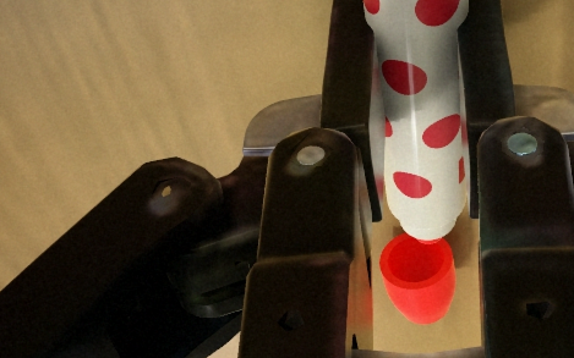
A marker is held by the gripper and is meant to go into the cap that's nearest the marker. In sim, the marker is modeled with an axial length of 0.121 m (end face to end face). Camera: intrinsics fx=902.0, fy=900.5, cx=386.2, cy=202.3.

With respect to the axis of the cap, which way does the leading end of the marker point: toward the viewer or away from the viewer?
Away
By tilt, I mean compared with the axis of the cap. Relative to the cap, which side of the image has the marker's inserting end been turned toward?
Left
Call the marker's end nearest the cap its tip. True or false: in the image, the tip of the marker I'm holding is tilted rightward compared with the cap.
False
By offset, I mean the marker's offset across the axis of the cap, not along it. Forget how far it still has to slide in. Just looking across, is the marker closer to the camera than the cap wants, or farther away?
closer
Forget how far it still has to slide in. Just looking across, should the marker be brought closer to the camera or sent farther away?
farther away
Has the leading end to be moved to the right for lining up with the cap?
No
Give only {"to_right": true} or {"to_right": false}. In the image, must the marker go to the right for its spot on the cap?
{"to_right": false}
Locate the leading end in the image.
(428, 234)
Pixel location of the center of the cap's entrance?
(415, 259)
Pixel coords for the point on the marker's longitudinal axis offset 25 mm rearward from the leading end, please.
(425, 168)
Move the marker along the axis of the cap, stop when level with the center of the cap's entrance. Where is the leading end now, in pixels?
(434, 262)
